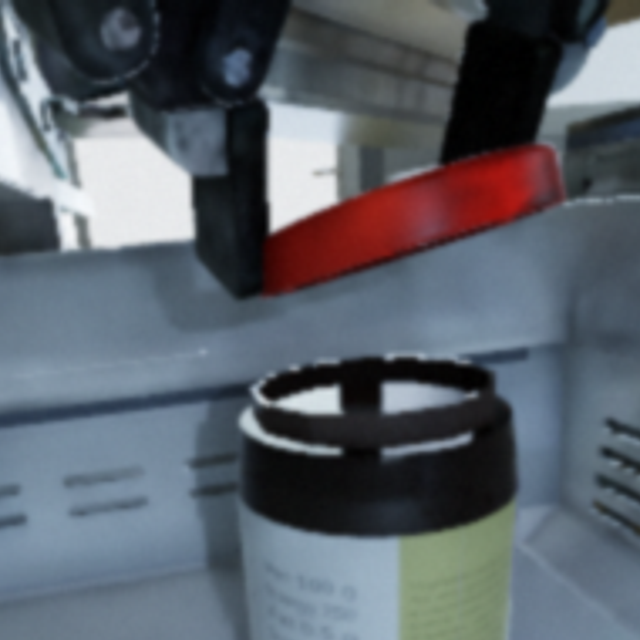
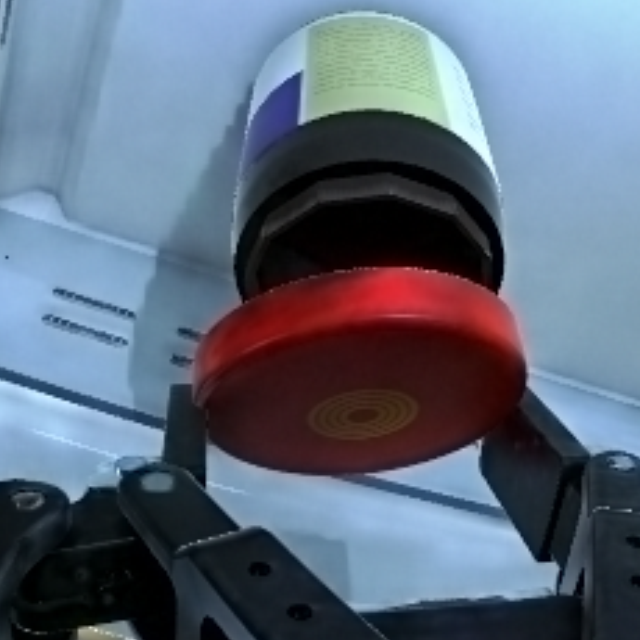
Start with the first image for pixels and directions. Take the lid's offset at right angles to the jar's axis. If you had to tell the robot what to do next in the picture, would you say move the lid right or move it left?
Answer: I'd say move it left.
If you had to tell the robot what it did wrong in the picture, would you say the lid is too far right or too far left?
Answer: I'd say it's too far right.
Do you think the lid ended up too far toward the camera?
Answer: Yes
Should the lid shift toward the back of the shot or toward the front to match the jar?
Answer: Toward the back
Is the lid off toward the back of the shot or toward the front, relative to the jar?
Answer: Toward the front
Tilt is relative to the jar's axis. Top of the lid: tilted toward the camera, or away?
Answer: Away
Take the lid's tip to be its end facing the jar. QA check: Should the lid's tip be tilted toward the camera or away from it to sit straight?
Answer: The tip should be tilted 5° away from the camera.
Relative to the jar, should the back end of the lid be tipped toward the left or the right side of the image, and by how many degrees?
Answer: Toward the right side, 13 degrees
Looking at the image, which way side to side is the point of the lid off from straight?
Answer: Right
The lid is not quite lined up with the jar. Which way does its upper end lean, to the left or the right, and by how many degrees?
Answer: To the left, 13°
